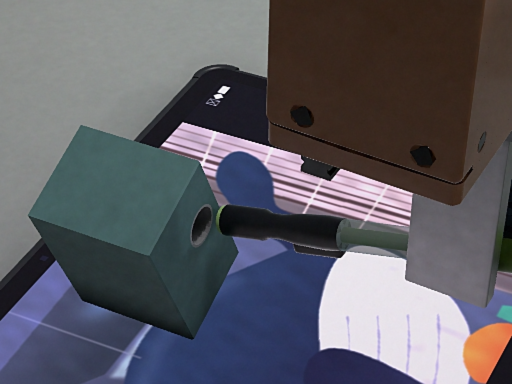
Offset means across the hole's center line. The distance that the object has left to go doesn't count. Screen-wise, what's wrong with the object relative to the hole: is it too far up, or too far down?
It's too far up on the screen.
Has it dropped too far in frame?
No
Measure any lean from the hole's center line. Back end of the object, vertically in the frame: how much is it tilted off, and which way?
9°, up
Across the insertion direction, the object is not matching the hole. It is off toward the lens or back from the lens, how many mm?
Back from the lens, 5 mm.
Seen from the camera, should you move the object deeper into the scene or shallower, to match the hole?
Shallower
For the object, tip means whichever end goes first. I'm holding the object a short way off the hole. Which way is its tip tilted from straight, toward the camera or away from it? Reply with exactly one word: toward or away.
away
